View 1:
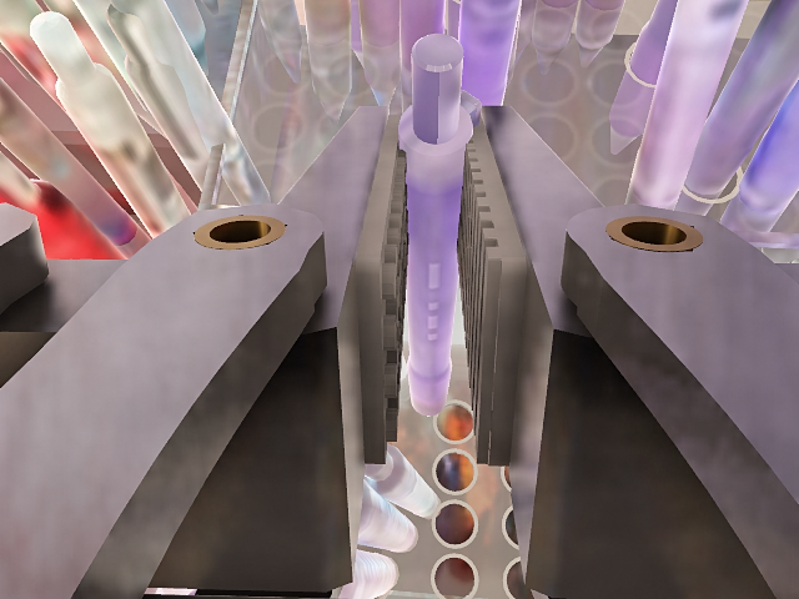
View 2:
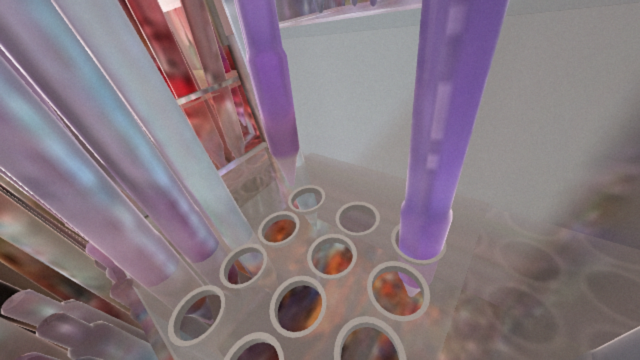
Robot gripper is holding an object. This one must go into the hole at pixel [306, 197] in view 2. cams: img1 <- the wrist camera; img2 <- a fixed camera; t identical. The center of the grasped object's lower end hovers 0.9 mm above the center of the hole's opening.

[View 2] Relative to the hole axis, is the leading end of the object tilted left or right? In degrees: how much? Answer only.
left, 5 degrees

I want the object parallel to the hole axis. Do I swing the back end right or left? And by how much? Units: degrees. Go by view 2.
left, 5 degrees
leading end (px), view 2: (292, 186)
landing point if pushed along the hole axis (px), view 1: (428, 414)

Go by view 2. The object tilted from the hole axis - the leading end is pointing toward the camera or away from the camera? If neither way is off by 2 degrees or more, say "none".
toward

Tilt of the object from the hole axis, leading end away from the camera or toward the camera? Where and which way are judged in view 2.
toward
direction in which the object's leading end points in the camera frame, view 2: [0.10, 0.83, 0.55]
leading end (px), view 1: (428, 414)
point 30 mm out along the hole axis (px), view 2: (284, 120)

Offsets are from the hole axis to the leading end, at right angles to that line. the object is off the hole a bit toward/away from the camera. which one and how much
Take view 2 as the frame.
away, 7.6 mm

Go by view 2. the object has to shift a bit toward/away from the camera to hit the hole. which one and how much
toward, 7.6 mm
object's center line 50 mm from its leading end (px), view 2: (261, 31)
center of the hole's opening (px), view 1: (455, 421)
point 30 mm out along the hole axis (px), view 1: (458, 403)
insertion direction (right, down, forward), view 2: [0.17, 0.77, 0.62]

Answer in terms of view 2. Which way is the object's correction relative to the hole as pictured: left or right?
Right
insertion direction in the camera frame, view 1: [0.04, 0.34, 0.94]
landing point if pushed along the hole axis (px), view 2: (292, 188)
